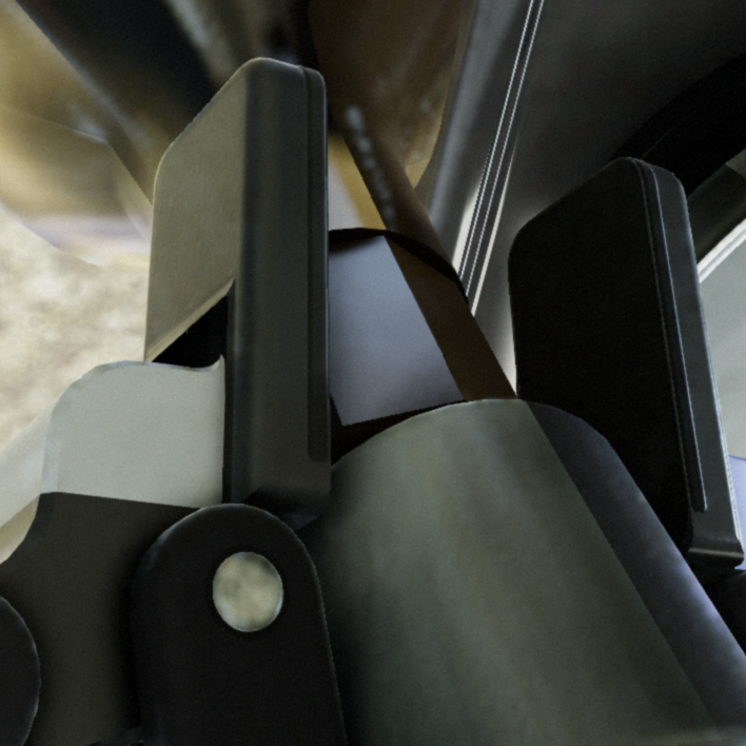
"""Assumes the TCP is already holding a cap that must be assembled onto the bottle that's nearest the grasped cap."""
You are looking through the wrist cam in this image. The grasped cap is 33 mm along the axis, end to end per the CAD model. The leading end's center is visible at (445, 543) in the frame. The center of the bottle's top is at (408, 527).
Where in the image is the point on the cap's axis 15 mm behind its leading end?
(513, 694)

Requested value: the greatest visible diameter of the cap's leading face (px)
389 px

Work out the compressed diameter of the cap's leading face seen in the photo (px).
258 px

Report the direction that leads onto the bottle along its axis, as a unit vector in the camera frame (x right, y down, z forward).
[-0.31, -0.42, 0.85]

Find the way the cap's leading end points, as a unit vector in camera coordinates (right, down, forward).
[-0.35, -0.45, 0.82]

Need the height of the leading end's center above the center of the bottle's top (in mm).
3.1 mm

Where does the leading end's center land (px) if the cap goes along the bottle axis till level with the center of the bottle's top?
(434, 517)

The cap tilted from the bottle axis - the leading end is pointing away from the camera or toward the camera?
toward

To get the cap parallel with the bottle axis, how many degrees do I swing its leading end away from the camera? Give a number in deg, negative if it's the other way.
+3

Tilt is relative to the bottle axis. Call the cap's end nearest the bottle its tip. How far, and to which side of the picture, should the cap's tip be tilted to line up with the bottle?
2° to the right
